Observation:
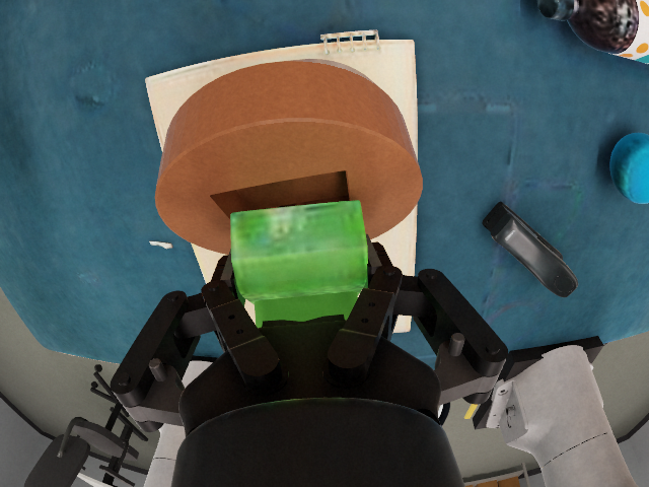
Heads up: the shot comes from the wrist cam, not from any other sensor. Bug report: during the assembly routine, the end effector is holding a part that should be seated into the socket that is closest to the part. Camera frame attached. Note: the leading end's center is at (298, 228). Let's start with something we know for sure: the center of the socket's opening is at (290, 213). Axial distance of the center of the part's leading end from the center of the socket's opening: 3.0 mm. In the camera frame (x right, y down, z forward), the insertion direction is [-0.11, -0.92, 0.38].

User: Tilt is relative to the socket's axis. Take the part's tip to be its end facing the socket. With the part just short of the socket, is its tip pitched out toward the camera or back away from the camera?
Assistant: Out toward the camera
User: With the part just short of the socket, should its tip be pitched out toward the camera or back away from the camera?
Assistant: Back away from the camera
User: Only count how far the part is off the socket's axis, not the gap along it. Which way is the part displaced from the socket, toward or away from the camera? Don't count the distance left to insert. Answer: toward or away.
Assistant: away
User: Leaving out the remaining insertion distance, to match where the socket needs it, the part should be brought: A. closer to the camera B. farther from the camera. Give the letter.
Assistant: A
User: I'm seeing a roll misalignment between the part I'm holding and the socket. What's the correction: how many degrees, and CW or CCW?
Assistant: 8° CCW
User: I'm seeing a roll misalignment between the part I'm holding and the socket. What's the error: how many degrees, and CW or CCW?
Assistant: 8° CW
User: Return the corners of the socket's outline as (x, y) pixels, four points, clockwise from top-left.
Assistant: (209, 195), (347, 170), (354, 228), (251, 243)
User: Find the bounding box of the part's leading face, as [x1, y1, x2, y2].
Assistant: [230, 199, 360, 249]
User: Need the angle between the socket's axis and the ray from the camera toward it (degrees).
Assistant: 62
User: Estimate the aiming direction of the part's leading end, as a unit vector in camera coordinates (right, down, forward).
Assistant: [-0.11, -0.94, 0.31]
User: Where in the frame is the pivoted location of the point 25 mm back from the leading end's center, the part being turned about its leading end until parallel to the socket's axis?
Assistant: (302, 271)
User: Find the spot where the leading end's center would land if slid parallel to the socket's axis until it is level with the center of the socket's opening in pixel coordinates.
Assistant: (298, 223)
